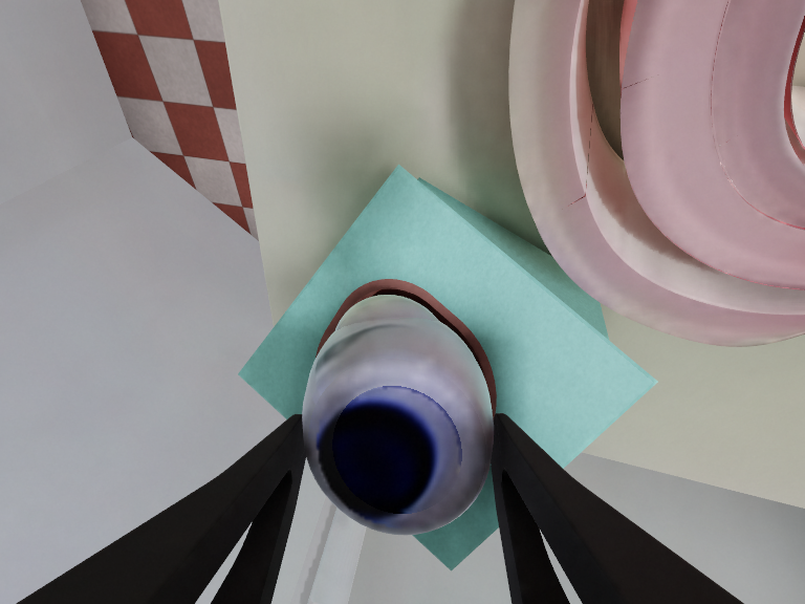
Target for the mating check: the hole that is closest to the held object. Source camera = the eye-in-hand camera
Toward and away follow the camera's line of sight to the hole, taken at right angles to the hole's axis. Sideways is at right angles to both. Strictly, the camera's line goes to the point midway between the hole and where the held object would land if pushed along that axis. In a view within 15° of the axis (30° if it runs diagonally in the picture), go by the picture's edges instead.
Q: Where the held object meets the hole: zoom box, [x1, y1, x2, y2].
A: [250, 230, 540, 520]
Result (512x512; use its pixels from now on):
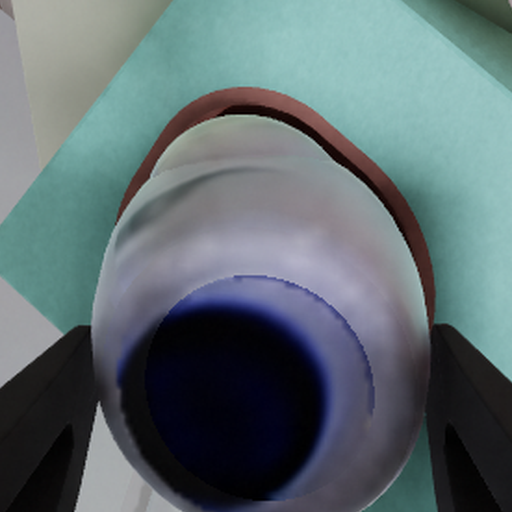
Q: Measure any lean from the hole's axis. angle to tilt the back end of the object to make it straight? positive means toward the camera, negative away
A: -5°
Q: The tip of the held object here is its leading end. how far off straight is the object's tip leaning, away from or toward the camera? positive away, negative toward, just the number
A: +5°
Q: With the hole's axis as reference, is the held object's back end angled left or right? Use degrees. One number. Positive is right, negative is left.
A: 9
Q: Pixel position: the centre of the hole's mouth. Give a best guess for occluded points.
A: (269, 268)
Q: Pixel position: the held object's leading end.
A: (265, 281)
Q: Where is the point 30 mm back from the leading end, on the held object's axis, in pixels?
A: (262, 346)
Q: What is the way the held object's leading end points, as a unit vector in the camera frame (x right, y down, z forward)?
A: [0.01, -0.11, 0.99]
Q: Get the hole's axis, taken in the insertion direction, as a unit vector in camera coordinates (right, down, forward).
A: [0.18, -0.11, 0.98]
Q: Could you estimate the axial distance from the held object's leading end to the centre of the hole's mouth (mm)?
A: 8 mm
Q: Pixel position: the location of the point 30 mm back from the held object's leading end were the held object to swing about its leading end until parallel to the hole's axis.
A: (229, 346)
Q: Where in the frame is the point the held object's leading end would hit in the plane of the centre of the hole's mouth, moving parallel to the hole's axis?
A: (271, 269)
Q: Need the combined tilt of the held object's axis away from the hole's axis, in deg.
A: 10°
